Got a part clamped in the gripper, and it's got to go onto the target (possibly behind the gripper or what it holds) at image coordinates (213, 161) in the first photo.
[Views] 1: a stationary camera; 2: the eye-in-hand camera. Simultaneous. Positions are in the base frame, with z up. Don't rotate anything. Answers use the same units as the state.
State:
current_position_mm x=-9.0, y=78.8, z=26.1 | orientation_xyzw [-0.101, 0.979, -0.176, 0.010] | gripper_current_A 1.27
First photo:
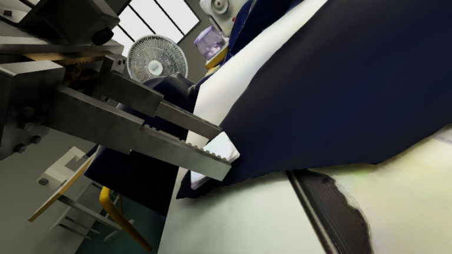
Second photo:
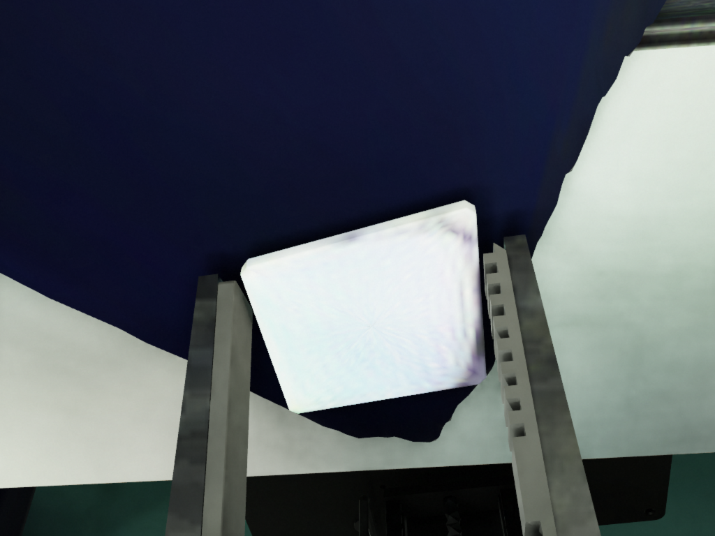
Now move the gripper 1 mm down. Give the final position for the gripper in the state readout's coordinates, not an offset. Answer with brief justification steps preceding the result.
Now at x=-9.0, y=78.8, z=26.1
Move by x=0.0, y=0.0, z=-1.0
x: -9.0 + 0.0 = -9.0
y: 78.8 + 0.0 = 78.8
z: 26.1 - 1.0 = 25.1
Final answer: x=-9.0, y=78.8, z=25.1
